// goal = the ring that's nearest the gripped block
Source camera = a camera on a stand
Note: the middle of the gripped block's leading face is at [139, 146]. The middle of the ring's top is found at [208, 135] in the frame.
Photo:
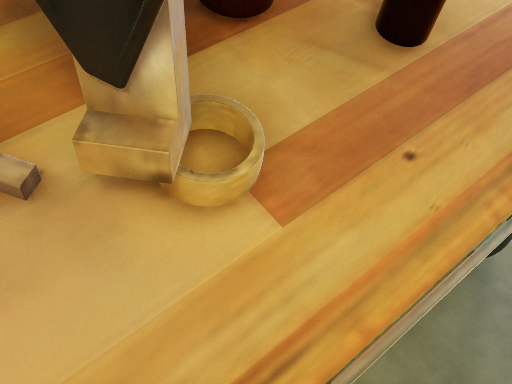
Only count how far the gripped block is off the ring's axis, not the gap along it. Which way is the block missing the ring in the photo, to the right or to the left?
It's missing it to the left.
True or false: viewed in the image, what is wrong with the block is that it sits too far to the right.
False
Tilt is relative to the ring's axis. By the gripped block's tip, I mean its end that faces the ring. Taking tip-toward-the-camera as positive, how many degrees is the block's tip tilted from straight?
6 degrees
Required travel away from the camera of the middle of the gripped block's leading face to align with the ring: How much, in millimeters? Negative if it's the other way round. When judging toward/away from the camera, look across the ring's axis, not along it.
7.7
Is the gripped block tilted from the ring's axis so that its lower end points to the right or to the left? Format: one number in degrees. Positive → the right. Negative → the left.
3
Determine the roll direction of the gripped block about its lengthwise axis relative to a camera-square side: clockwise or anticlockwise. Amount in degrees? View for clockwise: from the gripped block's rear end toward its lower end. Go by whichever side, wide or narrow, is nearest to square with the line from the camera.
Clockwise, 23 degrees
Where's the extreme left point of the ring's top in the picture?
[149, 136]
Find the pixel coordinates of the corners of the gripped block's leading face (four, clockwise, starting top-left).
[109, 112], [192, 123], [172, 185], [81, 173]
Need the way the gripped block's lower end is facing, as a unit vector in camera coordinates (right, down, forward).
[-0.05, 0.64, 0.77]
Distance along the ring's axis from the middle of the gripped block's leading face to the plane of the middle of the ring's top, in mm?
3.8 mm
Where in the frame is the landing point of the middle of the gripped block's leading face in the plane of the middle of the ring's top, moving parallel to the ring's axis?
[140, 153]
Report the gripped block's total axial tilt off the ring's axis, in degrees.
7 degrees
